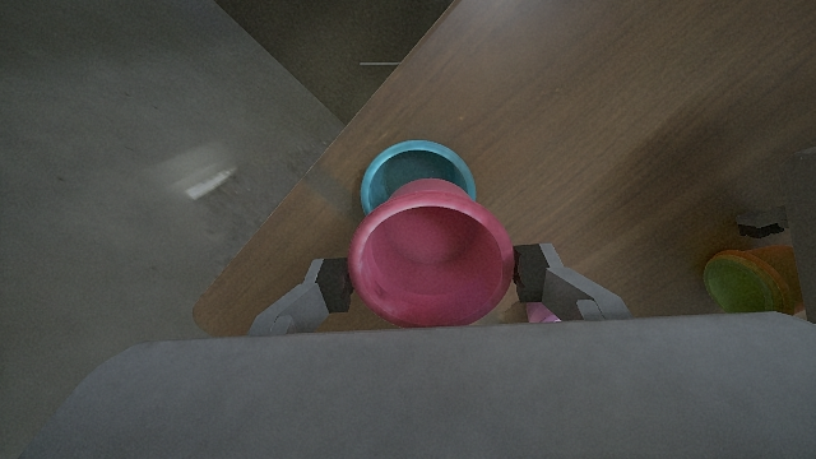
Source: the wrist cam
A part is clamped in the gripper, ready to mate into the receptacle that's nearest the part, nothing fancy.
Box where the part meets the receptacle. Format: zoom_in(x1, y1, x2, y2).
zoom_in(320, 0, 570, 250)
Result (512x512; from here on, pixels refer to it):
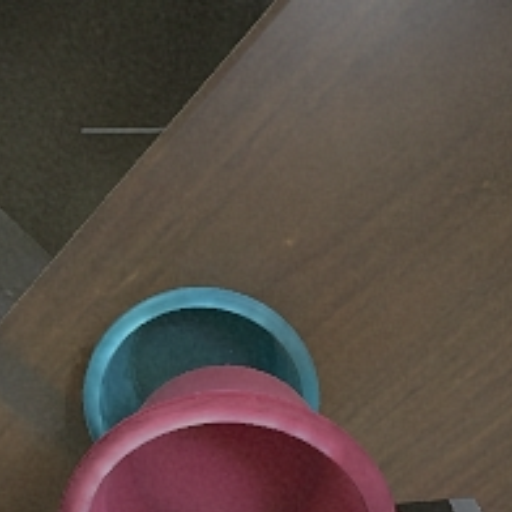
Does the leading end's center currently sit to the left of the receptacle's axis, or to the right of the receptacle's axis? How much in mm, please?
8 mm right
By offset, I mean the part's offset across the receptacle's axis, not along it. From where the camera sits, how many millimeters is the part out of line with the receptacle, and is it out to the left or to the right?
8 mm, to the right
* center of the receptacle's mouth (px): (199, 408)
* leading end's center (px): (224, 457)
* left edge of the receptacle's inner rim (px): (98, 405)
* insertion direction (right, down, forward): [0.05, -0.46, 0.89]
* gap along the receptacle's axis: 37 mm
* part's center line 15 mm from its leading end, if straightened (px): (224, 484)
